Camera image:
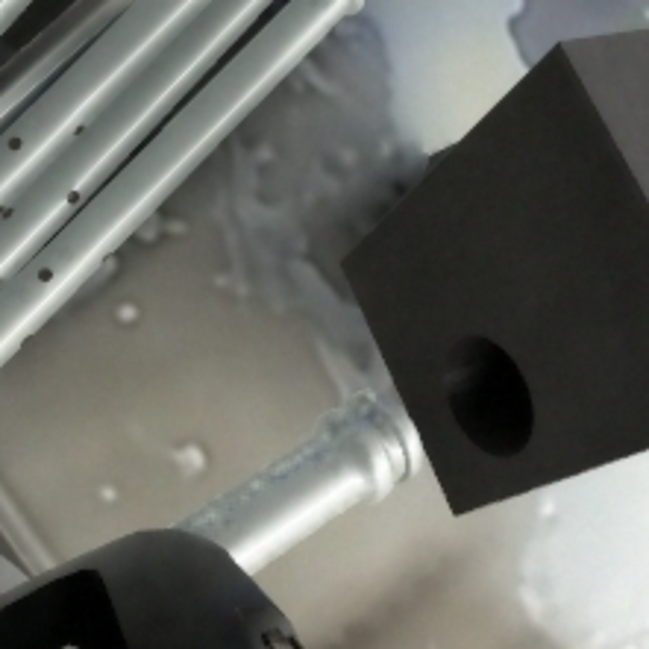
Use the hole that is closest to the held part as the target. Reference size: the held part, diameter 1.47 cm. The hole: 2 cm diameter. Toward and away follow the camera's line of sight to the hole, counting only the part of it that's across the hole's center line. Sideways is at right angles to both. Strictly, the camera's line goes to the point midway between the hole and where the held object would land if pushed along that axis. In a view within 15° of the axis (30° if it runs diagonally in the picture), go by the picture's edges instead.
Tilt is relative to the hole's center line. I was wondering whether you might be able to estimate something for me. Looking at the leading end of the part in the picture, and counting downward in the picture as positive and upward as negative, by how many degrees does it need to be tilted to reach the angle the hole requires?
+11°
